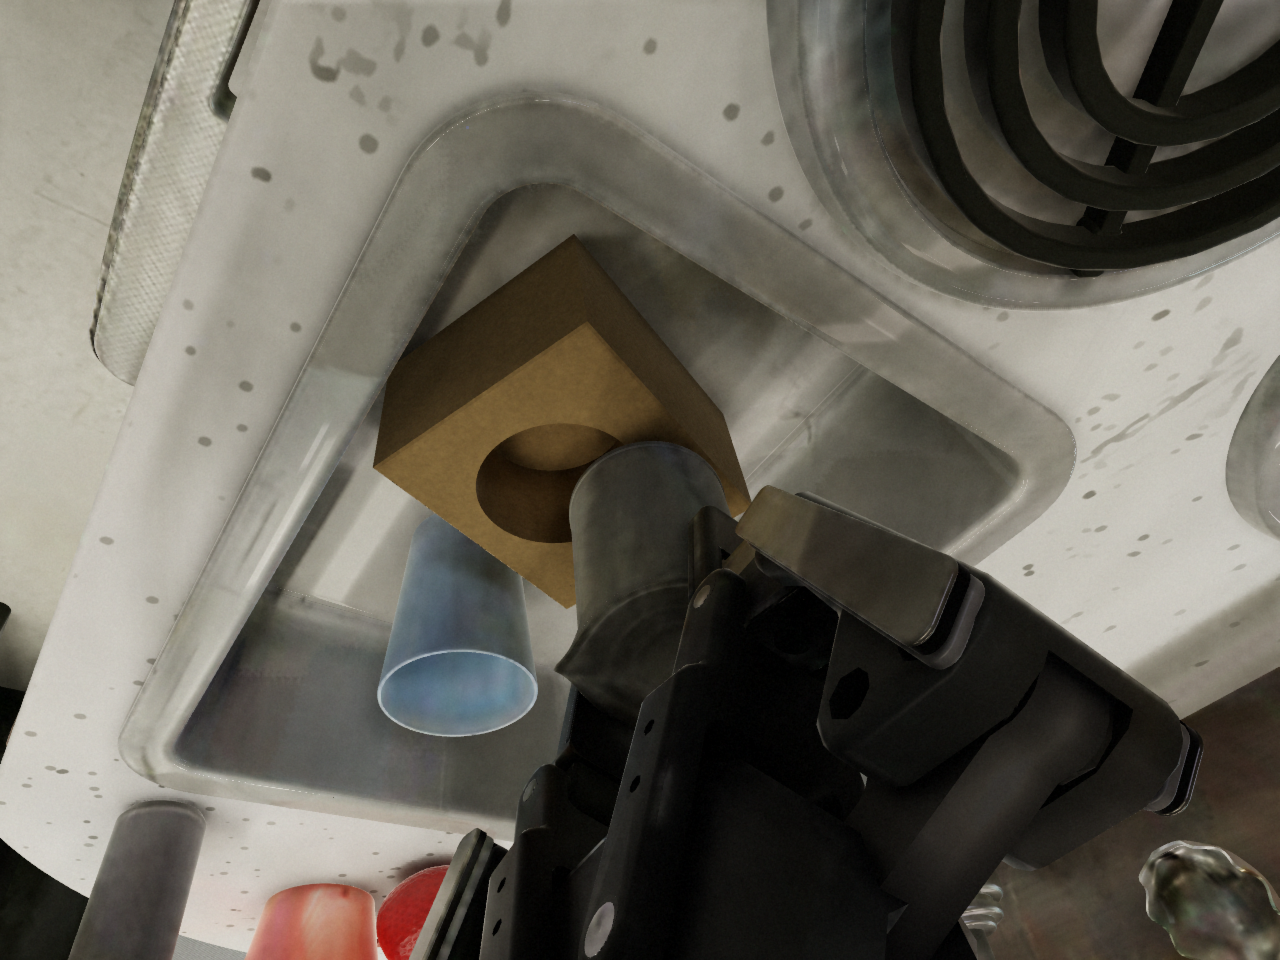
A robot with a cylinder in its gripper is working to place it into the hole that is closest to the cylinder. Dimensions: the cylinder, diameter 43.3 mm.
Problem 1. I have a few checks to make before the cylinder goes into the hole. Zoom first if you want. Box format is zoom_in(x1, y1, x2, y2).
zoom_in(340, 270, 940, 870)
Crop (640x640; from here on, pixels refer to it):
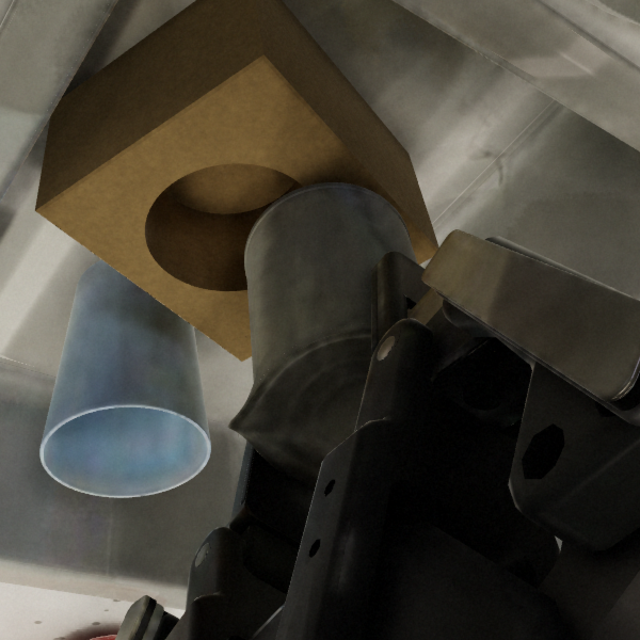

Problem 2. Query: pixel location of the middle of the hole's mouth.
[234, 231]

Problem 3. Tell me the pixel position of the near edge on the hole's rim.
[221, 164]

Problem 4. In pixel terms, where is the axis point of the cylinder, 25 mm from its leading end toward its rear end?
[339, 312]

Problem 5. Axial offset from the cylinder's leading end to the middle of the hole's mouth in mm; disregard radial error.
9.1 mm

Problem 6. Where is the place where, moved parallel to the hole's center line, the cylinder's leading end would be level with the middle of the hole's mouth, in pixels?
[323, 232]

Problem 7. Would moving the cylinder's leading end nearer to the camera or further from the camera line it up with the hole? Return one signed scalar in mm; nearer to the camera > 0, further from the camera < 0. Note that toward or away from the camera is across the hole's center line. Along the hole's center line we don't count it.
4.7

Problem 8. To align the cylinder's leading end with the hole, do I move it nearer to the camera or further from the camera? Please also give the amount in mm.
4.7 mm nearer

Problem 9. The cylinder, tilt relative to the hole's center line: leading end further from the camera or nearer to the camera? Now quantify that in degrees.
14° further

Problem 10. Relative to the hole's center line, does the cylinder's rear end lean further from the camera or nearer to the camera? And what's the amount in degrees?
14° nearer

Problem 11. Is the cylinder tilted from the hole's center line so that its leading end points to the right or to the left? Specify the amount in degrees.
1° right

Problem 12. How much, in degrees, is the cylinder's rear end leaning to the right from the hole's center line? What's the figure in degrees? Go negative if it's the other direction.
-1

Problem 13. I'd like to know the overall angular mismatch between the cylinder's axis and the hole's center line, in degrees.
14
